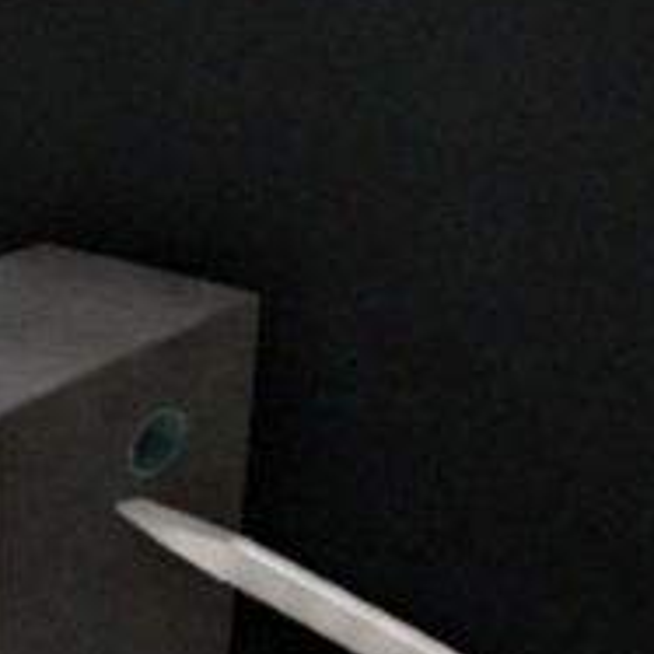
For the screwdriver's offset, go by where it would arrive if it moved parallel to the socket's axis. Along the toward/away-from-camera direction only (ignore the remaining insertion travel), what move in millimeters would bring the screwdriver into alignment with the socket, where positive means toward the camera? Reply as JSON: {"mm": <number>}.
{"mm": -2.4}
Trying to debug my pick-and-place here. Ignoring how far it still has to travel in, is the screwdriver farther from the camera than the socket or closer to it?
Closer
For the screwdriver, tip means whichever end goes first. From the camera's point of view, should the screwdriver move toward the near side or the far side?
Toward the far side.
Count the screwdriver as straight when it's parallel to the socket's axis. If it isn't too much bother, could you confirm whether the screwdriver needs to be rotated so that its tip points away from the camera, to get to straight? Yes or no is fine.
Yes
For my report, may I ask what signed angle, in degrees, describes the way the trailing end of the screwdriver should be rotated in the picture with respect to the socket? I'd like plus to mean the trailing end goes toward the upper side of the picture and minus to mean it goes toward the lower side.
+7°
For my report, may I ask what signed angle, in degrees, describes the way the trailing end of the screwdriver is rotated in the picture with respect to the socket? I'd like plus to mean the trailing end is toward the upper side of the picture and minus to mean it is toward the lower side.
-7°
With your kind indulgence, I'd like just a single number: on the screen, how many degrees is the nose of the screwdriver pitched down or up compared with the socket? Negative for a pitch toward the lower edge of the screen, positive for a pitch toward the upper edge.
+7°
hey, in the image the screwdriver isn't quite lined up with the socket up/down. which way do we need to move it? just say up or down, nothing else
up
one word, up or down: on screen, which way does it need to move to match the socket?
up
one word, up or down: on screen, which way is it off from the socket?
down
